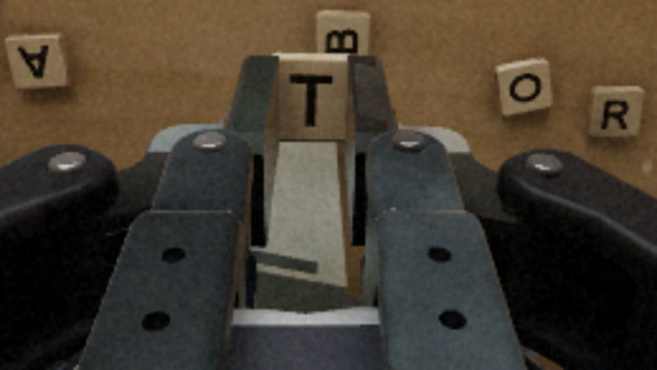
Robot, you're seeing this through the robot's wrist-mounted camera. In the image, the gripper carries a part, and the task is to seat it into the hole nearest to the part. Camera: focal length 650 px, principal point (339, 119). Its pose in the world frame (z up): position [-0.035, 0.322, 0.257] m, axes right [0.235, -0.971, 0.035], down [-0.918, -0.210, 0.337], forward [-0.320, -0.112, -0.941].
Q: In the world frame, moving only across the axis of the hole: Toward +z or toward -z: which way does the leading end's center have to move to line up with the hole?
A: -z
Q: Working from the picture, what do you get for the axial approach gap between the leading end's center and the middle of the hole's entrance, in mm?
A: 35.1 mm
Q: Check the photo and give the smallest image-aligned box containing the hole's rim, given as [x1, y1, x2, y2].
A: [235, 246, 318, 275]
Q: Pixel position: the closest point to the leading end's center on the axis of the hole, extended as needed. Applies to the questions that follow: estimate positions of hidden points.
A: (309, 130)
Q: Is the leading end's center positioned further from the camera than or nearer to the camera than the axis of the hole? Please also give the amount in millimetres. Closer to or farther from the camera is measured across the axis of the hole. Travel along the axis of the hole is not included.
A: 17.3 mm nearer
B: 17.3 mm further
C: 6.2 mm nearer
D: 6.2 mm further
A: C
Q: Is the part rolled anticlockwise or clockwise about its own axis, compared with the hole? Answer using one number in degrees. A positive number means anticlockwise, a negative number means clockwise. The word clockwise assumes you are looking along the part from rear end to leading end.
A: -0.6
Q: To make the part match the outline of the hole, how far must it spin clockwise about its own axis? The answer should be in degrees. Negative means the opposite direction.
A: -0.6
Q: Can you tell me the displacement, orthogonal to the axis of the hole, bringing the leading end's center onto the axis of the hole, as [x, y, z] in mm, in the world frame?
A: [0.0, 0.5, -6.2]
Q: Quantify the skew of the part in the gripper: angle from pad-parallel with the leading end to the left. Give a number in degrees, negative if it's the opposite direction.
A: 0.0
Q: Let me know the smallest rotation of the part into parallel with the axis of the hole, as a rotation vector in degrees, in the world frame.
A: [0, -4, -12]
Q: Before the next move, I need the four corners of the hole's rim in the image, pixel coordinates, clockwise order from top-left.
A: (237, 246), (318, 262), (318, 275), (235, 259)
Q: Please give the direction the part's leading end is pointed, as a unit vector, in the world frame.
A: [-0.98, -0.20, 0.07]
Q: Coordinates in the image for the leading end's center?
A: (311, 140)
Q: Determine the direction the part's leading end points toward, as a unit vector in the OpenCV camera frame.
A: [-0.03, 0.96, 0.27]
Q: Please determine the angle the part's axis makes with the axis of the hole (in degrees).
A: 12.4°
